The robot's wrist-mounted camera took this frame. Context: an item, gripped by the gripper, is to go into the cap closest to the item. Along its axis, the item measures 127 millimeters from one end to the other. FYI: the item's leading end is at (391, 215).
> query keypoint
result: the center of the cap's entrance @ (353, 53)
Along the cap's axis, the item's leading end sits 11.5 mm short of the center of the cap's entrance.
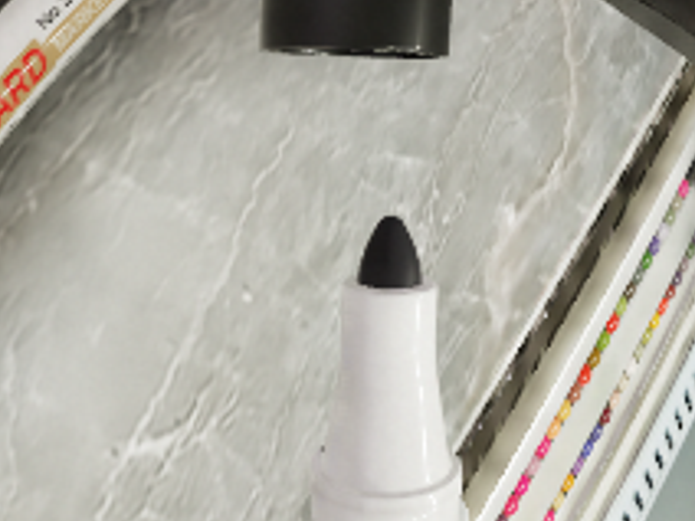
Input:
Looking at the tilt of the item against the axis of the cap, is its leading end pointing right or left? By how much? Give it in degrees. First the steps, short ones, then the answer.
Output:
Leading end at (391, 215)
20 mm back along its center line: (385, 469)
If it were straight, that would be at (378, 469)
The difference has a component of 6.9 px right
At about 12.65 px/mm, that's 6.9 / 12.65 = 0.5 mm
Its rear end leans asin(0.5 / 20) = 1° that way, so its leading end points left
So: Left, 1 degree
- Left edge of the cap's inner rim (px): (270, 52)
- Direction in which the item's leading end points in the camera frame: [0.03, -0.90, -0.44]
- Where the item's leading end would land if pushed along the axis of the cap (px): (400, 52)
